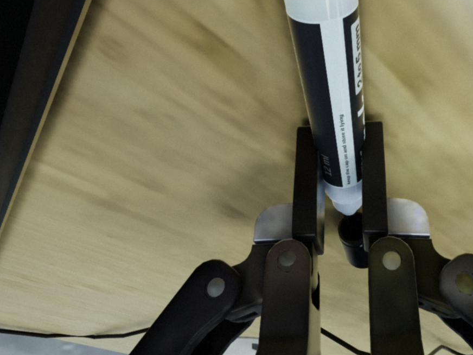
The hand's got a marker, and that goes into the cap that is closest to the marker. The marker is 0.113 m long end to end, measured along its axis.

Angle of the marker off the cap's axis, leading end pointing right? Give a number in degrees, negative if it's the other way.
-8

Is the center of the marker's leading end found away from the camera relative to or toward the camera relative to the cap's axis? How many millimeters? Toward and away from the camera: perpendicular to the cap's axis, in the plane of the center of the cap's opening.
Toward, 3.0 mm

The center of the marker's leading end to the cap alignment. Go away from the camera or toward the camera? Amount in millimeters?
Away, 3.0 mm

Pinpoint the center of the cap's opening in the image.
(354, 227)

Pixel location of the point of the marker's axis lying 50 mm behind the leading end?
(336, 135)

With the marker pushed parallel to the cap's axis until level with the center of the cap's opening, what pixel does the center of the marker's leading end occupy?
(354, 233)

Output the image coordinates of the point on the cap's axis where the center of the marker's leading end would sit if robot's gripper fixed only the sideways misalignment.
(347, 210)
